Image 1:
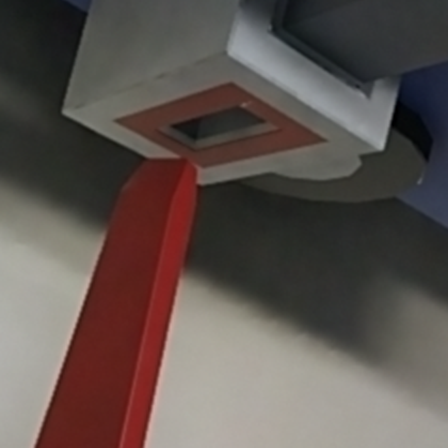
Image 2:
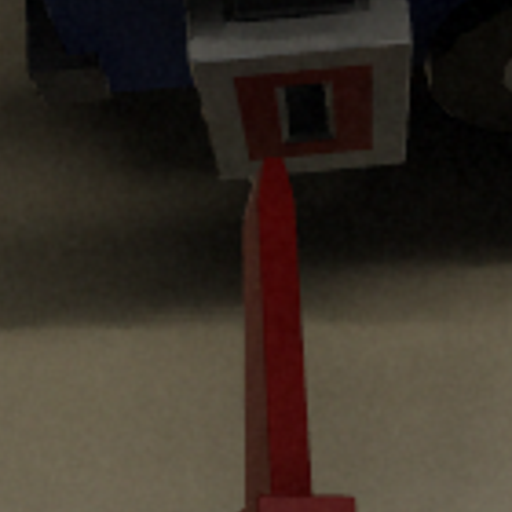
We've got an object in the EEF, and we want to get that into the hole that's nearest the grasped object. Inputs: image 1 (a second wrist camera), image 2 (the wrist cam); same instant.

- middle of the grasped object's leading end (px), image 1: (171, 162)
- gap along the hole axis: 5.8 mm
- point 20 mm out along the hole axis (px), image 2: (322, 291)
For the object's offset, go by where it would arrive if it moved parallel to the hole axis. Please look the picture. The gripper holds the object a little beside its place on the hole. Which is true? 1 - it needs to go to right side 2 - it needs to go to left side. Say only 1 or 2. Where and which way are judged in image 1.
1
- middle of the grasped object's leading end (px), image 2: (268, 166)
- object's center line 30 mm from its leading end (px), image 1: (81, 430)
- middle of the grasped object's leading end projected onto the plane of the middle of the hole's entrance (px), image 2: (264, 117)
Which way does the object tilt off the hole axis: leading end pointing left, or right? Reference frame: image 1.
right
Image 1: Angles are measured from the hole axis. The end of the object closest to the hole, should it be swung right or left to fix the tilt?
It should be swung left.
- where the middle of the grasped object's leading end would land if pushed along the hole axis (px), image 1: (185, 110)
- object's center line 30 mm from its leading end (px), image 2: (272, 447)
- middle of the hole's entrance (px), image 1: (216, 129)
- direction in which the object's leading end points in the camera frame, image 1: [0.31, -0.95, 0.08]
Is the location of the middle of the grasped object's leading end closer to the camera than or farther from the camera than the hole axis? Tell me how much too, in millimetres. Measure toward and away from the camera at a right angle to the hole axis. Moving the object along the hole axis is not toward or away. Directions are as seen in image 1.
closer, 2.7 mm
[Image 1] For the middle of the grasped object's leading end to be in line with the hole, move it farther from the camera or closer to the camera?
farther
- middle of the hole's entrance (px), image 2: (306, 114)
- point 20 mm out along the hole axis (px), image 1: (167, 304)
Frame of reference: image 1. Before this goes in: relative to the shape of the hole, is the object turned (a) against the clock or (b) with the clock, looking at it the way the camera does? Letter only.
b
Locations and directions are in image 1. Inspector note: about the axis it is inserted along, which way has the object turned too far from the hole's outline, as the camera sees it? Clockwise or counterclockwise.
clockwise
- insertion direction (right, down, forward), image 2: [-0.10, -0.94, 0.32]
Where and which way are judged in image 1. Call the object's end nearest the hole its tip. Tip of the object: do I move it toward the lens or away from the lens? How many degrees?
Toward the lens, 2°
